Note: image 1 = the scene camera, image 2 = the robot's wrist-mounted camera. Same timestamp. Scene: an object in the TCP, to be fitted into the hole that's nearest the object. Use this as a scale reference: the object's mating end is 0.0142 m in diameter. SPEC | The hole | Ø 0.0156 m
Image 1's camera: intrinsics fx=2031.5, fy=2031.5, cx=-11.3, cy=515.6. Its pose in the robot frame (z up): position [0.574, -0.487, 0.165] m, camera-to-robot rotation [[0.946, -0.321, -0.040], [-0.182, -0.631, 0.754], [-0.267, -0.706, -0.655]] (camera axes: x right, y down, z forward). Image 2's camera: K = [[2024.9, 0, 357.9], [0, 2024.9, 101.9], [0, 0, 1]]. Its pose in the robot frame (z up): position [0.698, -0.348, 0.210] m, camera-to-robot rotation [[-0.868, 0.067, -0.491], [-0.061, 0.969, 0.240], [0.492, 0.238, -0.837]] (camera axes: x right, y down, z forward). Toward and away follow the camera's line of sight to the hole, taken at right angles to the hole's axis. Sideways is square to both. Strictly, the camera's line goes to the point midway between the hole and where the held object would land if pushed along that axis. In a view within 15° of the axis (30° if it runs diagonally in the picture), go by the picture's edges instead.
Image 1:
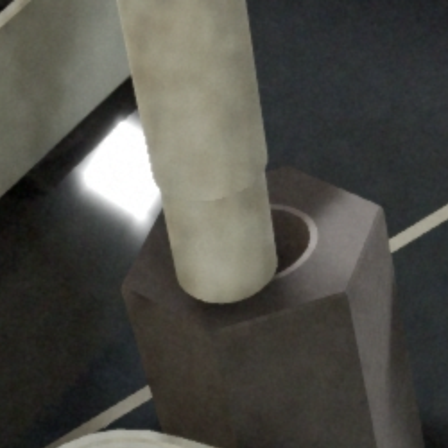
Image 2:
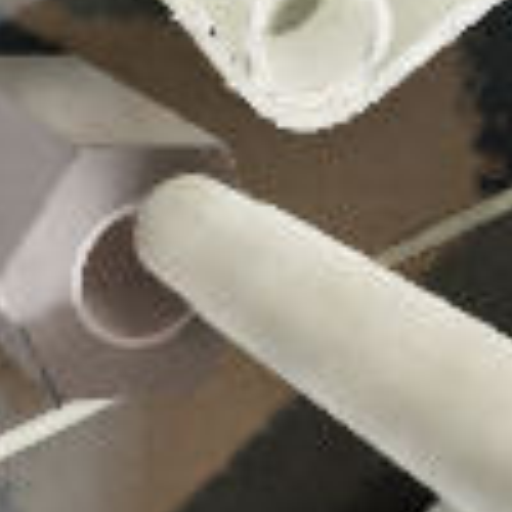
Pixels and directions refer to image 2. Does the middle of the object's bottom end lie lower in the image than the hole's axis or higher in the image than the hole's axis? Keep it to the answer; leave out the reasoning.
Higher

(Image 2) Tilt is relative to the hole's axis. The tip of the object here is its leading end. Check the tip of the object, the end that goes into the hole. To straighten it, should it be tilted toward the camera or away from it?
Toward the camera

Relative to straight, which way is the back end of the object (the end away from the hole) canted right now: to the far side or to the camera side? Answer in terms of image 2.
Camera side
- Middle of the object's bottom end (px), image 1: (227, 274)
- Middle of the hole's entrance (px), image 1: (250, 245)
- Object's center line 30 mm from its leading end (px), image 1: (194, 77)
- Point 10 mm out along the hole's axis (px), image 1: (235, 182)
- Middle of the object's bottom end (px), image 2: (183, 226)
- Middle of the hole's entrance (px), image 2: (143, 274)
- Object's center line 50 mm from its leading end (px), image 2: (386, 358)
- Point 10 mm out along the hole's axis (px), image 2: (180, 302)
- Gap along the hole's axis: 1 mm
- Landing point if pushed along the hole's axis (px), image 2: (181, 224)
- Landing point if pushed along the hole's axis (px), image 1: (229, 279)
